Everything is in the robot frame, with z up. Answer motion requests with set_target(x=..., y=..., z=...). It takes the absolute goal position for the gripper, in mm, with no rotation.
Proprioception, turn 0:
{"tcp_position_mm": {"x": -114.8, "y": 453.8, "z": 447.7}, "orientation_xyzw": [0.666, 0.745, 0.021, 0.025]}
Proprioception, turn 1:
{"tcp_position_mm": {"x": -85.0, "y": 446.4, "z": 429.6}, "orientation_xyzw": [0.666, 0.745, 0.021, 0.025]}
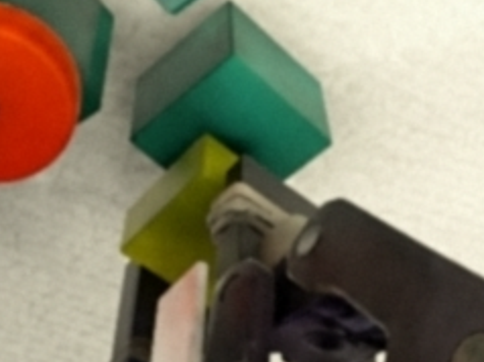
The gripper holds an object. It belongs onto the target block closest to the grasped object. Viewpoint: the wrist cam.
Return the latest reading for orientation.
[0.666, 0.745, 0.021, 0.025]
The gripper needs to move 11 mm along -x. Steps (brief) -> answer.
Now at {"x": -85.0, "y": 446.4, "z": 429.6}
Move by {"x": -11.0, "y": 0.0, "z": 0.0}
x: -85.0 - 11.0 = -96.0
y: 446.4 + 0.0 = 446.4
z: 429.6 + 0.0 = 429.6
So: set_target(x=-96.0, y=446.4, z=429.6)
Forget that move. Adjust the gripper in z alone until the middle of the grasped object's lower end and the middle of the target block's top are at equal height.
set_target(x=-85.0, y=446.4, z=420.9)
